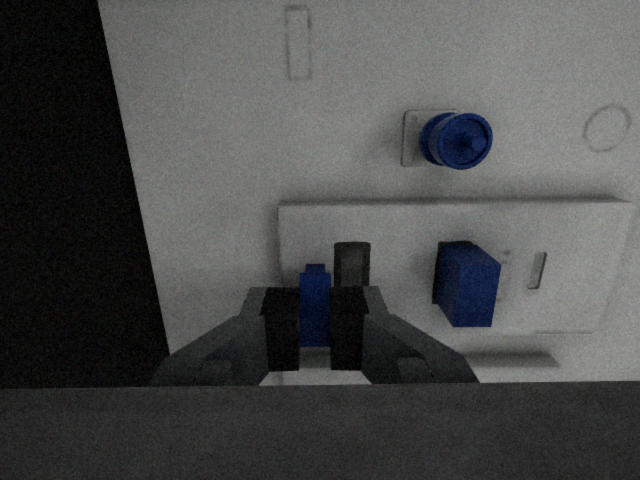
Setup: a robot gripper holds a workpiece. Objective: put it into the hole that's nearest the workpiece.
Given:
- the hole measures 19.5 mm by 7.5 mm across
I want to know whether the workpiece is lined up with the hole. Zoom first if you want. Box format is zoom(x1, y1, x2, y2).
zoom(260, 220, 400, 360)
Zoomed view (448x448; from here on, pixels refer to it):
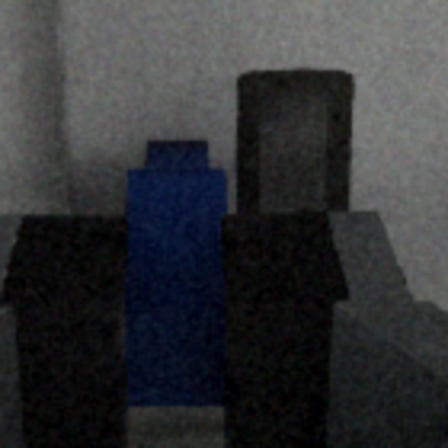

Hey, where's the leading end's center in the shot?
(177, 215)

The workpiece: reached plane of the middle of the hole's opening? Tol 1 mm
yes

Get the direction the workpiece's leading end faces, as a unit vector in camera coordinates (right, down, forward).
[-0.01, -0.35, 0.94]

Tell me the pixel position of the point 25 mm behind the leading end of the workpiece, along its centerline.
(175, 353)

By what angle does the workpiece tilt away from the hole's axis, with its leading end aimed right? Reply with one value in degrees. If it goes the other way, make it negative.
-1.1

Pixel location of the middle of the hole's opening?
(293, 175)

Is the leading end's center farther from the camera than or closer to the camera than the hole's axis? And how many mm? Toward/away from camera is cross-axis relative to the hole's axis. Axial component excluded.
farther, 4.0 mm

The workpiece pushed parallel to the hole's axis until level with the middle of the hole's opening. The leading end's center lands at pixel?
(177, 213)

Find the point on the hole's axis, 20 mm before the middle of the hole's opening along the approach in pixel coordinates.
(310, 269)

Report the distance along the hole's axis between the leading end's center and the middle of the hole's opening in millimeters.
0.5 mm
